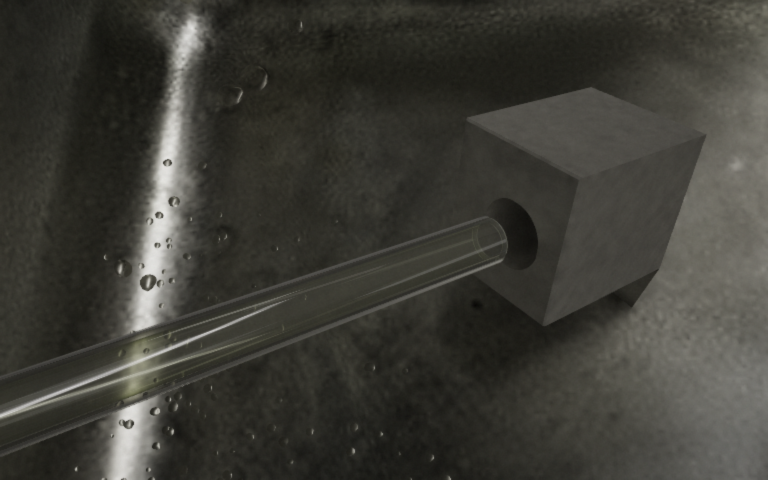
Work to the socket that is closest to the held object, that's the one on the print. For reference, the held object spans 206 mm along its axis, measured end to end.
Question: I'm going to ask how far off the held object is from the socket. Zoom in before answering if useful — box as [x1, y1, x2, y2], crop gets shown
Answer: [390, 140, 610, 360]
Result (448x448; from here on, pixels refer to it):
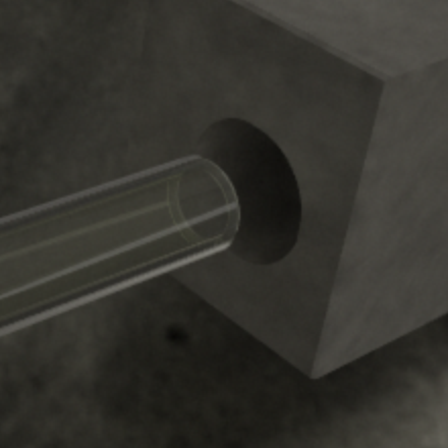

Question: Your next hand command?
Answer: It's lined up and straight, so guide it straight in.

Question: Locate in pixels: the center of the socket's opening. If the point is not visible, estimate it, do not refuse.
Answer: (244, 192)

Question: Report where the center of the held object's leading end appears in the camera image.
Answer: (205, 202)

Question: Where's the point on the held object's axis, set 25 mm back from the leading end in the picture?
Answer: (14, 271)

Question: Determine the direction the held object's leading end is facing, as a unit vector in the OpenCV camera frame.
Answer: [0.80, -0.26, 0.54]

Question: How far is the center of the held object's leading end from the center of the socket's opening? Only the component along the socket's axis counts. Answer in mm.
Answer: 4 mm

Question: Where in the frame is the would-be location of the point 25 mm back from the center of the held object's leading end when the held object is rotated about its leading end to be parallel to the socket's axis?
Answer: (14, 276)

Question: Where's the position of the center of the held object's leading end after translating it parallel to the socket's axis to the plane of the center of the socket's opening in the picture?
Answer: (233, 192)
